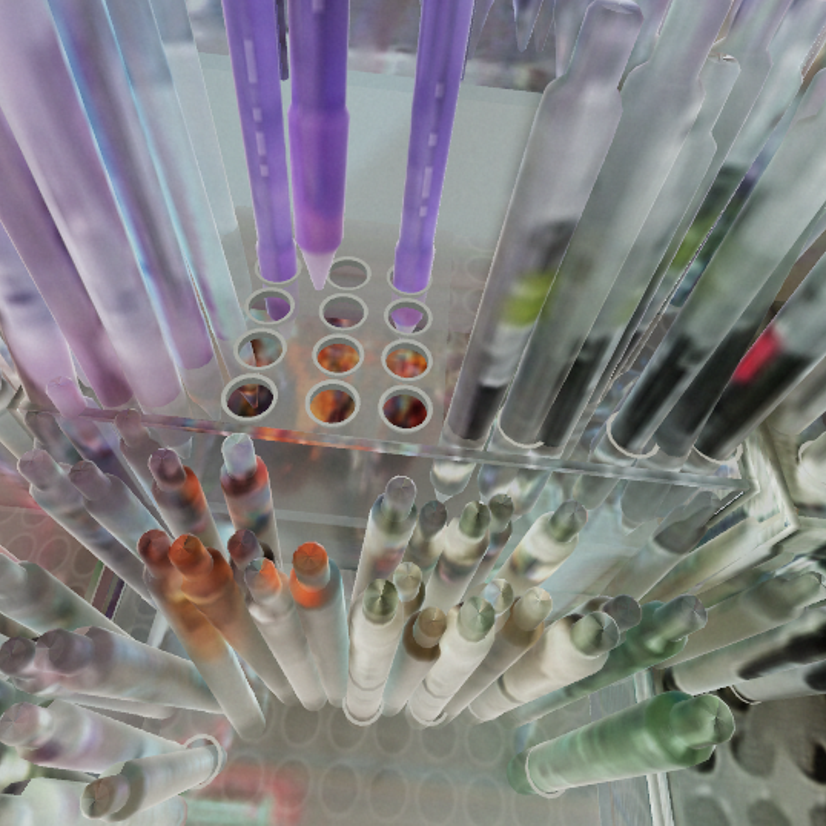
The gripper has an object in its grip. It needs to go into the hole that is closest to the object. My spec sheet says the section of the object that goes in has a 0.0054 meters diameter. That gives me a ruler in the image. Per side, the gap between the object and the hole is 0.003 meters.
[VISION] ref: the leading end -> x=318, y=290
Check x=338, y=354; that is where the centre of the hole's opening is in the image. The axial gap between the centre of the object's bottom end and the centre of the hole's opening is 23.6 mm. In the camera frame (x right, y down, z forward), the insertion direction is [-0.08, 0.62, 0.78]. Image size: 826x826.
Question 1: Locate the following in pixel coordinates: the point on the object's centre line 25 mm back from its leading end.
x=318, y=201
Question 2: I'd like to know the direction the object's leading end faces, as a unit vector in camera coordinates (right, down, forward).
[-0.10, 0.68, 0.73]
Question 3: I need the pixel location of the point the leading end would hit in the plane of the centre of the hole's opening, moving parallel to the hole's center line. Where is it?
x=321, y=350
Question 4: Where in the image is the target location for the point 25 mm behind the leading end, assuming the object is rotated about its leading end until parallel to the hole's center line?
x=315, y=207
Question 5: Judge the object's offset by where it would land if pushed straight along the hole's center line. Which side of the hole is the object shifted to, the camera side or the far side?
The far side, 1.3 mm.
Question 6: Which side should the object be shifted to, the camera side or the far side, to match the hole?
The camera side, 1.3 mm.
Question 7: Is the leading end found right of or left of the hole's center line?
left
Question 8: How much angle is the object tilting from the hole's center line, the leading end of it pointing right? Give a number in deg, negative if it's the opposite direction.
-1
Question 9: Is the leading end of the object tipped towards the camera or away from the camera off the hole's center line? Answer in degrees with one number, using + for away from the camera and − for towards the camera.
-4
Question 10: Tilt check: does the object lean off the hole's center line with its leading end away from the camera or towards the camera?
towards
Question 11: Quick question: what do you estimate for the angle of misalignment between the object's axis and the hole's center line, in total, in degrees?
5°
